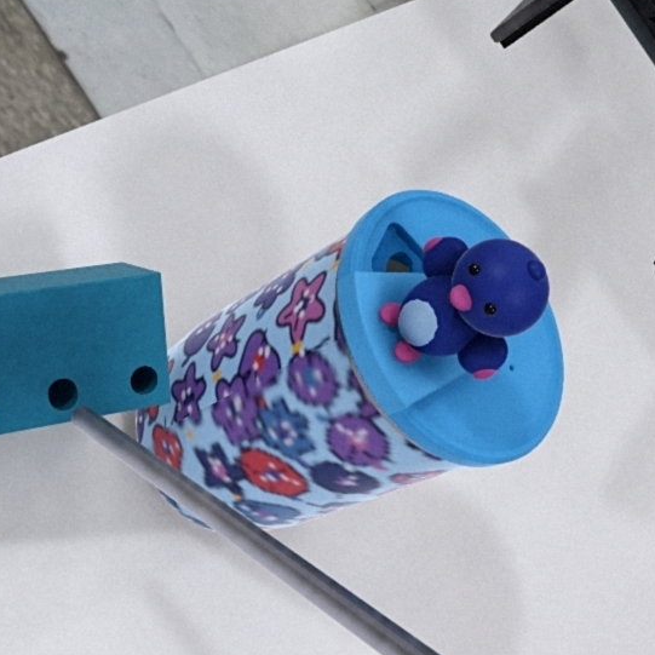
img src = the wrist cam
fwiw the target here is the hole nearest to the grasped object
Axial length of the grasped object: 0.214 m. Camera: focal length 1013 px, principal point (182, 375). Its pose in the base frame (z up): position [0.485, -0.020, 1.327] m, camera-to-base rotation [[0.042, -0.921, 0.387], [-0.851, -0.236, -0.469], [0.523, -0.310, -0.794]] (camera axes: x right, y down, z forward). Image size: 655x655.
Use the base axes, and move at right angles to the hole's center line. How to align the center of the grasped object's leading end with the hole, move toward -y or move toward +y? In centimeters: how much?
-y, 0.26 cm
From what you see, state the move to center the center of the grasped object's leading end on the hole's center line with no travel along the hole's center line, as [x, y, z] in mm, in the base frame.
[0.7, -2.6, 0.5]
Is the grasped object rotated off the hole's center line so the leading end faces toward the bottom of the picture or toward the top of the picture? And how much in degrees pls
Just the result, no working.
Up, 7 degrees
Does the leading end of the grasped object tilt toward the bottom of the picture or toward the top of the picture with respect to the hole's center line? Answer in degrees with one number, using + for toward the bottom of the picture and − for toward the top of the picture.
-7
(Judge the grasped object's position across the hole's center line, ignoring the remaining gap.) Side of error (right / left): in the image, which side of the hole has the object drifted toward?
Left
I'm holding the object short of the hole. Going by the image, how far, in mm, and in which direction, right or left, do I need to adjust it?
2.7 mm, right
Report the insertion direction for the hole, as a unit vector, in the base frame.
[0.51, -0.04, -0.86]
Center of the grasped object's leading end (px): (80, 416)
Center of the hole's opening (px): (63, 394)
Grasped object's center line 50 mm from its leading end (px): (192, 489)
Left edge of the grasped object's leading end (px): (70, 418)
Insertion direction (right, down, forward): [-0.40, -0.19, 0.90]
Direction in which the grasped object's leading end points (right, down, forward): [-0.57, -0.29, 0.77]
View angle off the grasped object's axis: 36 degrees
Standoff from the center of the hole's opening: 2.49 cm
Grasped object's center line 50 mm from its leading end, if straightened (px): (152, 470)
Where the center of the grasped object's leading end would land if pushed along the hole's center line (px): (53, 395)
